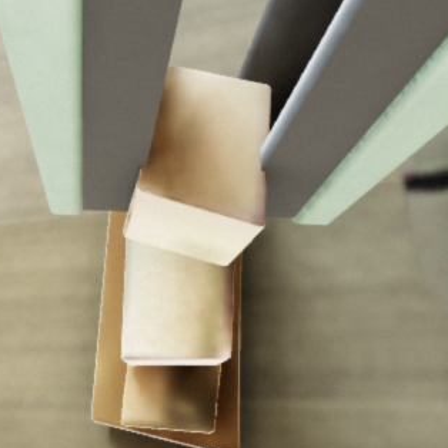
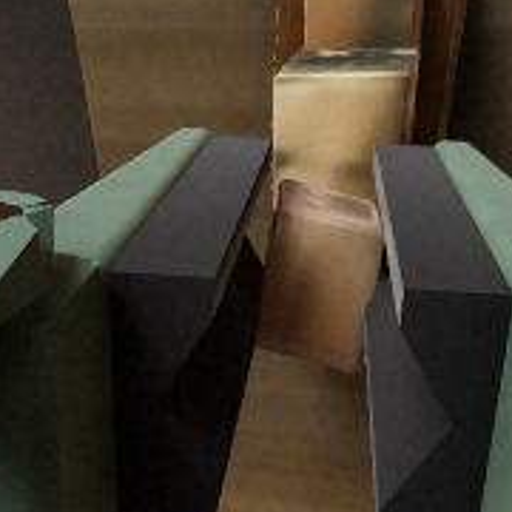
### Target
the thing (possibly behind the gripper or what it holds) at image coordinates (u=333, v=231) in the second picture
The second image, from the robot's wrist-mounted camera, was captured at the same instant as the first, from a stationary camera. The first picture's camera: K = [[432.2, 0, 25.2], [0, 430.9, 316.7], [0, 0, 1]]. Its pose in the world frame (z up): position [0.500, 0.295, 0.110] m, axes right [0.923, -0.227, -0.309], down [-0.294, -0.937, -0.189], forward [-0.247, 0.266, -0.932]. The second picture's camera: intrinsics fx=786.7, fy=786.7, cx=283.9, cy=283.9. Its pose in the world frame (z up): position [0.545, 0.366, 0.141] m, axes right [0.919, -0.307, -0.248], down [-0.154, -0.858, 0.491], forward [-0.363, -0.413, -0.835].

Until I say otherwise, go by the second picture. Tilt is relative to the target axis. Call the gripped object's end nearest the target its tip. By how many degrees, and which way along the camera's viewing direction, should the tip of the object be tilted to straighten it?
10° toward the camera
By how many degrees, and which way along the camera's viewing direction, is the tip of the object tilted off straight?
10° away from the camera
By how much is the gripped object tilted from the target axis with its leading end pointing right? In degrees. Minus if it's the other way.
-7
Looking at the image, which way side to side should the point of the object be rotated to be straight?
Right
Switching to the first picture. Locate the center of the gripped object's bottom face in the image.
(184, 195)
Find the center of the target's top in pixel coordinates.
(183, 219)
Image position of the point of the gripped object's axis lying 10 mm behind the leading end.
(202, 150)
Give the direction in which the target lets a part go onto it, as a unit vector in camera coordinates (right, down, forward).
[0.31, 0.19, 0.93]
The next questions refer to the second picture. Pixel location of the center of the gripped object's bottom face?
(320, 258)
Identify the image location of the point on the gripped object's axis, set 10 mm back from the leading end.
(318, 287)
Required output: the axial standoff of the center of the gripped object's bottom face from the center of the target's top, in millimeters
8.7 mm
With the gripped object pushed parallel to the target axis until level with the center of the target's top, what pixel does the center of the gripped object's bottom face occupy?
(332, 230)
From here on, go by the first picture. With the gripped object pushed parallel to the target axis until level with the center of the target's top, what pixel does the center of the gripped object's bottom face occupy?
(182, 219)
